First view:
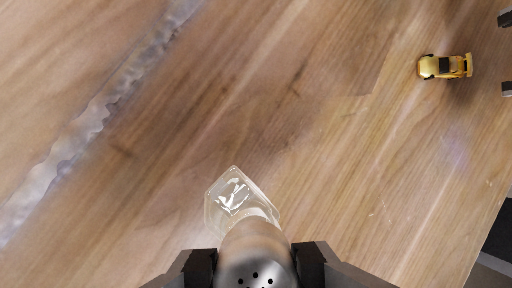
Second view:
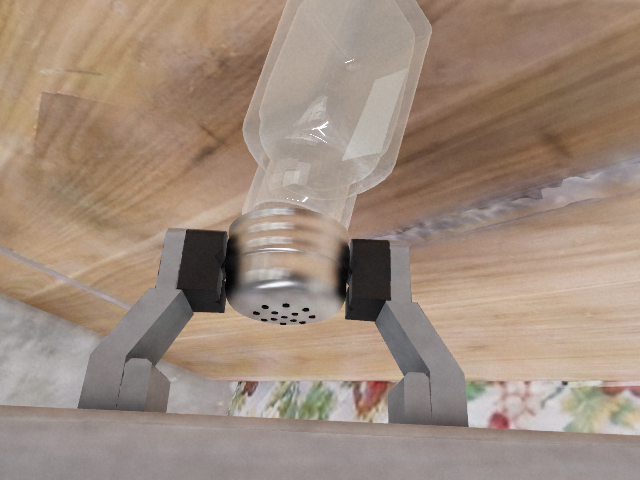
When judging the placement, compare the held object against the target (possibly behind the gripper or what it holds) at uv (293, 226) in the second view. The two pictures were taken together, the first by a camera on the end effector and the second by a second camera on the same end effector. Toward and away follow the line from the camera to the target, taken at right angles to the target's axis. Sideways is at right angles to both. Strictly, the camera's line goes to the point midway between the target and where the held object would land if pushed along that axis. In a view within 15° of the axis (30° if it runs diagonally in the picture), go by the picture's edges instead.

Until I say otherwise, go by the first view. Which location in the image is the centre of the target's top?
[252, 241]
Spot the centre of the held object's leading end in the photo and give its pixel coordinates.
[255, 255]
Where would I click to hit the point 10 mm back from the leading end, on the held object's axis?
[255, 271]
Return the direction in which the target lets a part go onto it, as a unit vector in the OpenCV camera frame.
[-0.22, 0.00, 0.97]
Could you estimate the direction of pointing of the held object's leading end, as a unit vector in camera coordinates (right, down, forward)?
[-0.01, -0.01, 1.00]
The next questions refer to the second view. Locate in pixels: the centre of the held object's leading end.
[289, 237]
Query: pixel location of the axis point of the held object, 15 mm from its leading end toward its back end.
[286, 289]
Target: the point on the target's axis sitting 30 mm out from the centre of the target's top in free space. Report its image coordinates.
[262, 326]
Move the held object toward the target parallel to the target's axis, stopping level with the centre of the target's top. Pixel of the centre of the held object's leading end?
[294, 221]
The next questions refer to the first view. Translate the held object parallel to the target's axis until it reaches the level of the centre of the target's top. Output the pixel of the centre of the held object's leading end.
[252, 249]
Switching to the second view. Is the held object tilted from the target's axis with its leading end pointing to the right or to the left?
left
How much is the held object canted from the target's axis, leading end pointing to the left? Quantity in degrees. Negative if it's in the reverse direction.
+12
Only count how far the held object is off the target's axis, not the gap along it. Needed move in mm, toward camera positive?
-4 mm
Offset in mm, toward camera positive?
4 mm
